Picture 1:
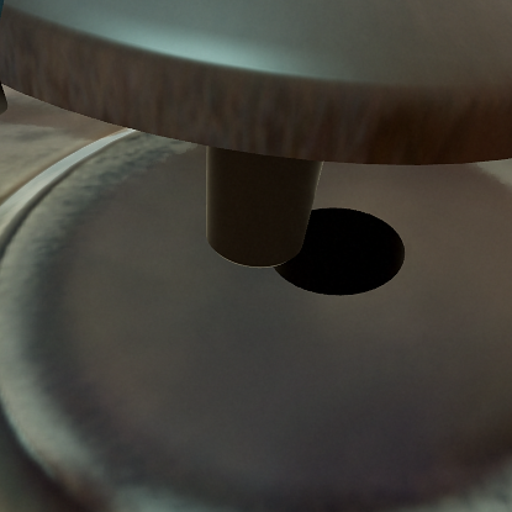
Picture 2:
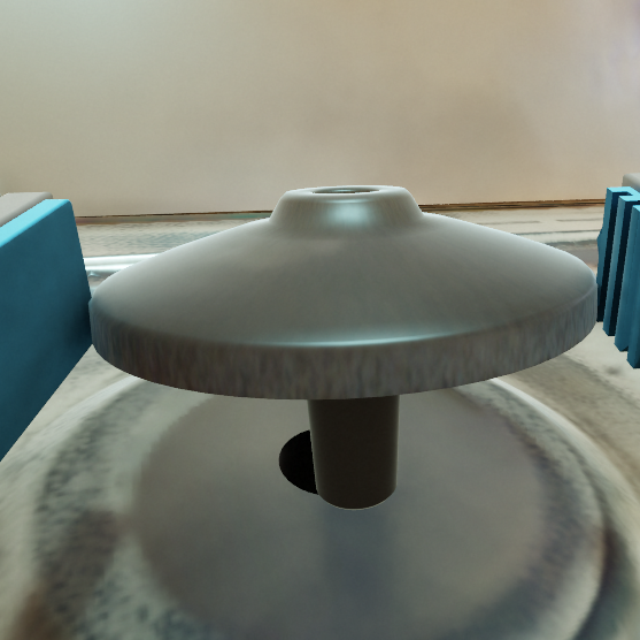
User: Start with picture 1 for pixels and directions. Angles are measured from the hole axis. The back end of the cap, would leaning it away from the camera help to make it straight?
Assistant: No
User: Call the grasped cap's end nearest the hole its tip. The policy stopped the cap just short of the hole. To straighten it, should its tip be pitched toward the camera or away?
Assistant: Its tip should be pitched away from the camera.
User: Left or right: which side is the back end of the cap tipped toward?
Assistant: Right
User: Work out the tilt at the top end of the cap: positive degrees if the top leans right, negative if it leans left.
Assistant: +8°
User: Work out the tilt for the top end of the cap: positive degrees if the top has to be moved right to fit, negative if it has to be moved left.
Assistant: -8°
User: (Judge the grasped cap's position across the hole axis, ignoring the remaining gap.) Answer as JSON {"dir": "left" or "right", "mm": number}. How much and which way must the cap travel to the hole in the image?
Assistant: {"dir": "right", "mm": 12.5}
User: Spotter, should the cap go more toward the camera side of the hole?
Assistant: No
